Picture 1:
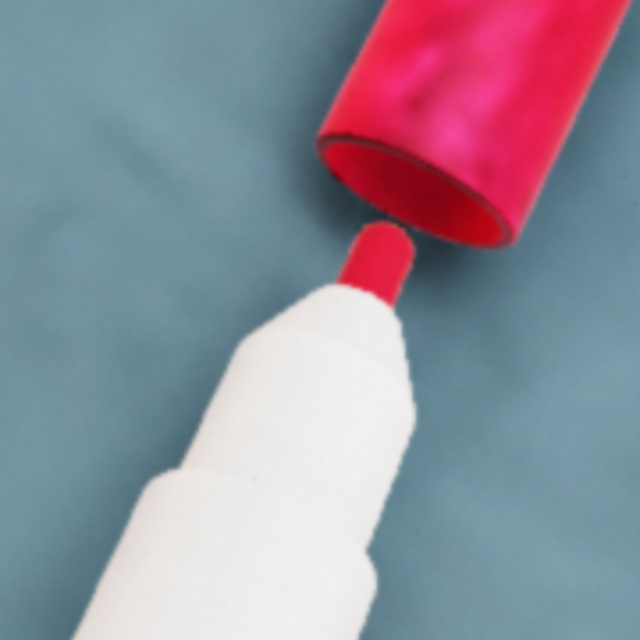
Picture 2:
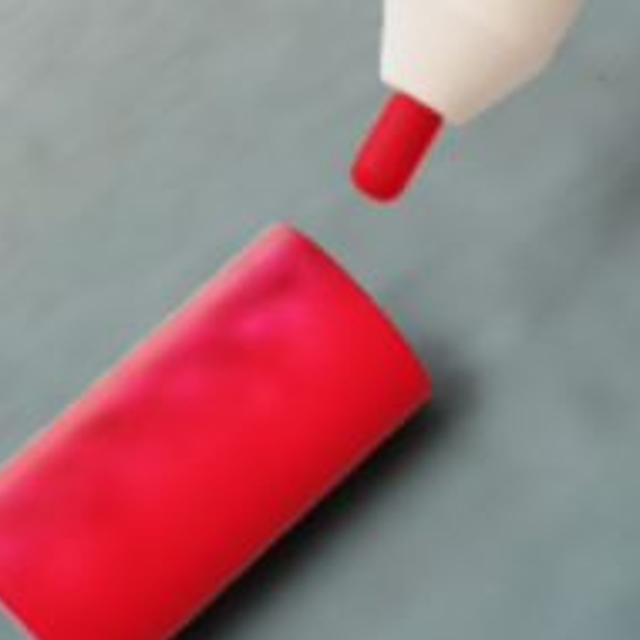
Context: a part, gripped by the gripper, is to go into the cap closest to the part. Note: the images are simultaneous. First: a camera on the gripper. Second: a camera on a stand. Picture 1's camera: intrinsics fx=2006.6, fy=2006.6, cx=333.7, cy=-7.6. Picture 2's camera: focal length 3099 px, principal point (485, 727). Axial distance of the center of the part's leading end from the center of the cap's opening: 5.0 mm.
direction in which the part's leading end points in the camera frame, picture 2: [-0.50, 0.86, 0.12]
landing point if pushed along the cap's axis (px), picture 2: (311, 245)
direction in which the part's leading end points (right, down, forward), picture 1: [0.34, -0.67, 0.66]
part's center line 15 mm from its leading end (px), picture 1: (312, 416)
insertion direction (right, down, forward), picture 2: [-0.72, 0.68, -0.10]
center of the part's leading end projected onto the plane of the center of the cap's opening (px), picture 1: (423, 168)
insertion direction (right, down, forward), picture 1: [0.44, -0.82, 0.36]
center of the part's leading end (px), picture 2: (366, 195)
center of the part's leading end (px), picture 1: (391, 232)
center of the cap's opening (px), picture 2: (354, 308)
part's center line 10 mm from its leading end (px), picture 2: (442, 62)
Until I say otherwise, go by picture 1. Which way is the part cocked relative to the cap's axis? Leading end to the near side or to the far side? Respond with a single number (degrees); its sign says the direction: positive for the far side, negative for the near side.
20
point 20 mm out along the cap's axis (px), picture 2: (568, 112)
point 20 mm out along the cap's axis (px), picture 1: (284, 454)
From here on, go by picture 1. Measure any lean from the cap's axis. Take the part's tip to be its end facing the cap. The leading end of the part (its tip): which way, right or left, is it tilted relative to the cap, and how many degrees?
Left, 3°
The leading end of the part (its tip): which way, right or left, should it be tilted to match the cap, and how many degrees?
Right, 3°
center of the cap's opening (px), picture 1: (413, 194)
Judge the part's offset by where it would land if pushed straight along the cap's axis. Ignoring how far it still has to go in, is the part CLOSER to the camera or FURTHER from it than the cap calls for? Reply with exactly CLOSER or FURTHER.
CLOSER
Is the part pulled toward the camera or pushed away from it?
pulled
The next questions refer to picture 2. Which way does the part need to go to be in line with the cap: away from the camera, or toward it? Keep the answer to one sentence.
It needs to go away from the camera.
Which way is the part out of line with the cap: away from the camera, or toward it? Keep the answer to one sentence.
It is out of line toward the camera.
